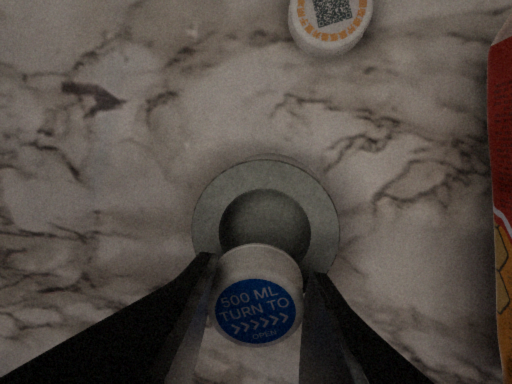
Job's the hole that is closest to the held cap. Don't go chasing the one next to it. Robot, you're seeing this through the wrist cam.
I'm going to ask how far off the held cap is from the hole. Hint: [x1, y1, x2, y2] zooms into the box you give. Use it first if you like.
[150, 104, 430, 384]
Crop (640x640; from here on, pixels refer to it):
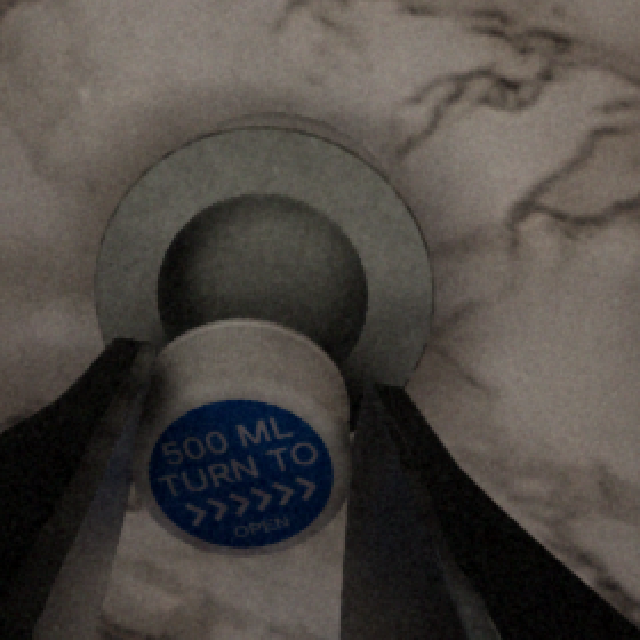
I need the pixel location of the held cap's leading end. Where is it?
[243, 408]
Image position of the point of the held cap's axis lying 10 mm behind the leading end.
[241, 452]
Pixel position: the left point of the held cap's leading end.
[140, 391]
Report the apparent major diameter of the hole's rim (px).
212
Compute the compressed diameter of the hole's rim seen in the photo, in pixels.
202
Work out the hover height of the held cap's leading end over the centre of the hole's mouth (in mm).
5.1
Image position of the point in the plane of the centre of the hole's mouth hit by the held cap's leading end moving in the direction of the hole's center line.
[246, 394]
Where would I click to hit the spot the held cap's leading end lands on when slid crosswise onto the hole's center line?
[258, 307]
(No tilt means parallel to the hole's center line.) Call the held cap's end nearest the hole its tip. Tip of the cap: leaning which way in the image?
Left
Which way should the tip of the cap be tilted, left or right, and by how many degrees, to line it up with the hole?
Right, 6 degrees
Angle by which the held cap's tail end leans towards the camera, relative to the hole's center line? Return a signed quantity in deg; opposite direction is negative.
-11
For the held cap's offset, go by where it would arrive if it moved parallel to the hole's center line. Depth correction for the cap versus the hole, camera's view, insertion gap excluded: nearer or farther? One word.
nearer
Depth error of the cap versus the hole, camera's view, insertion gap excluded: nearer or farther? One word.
farther
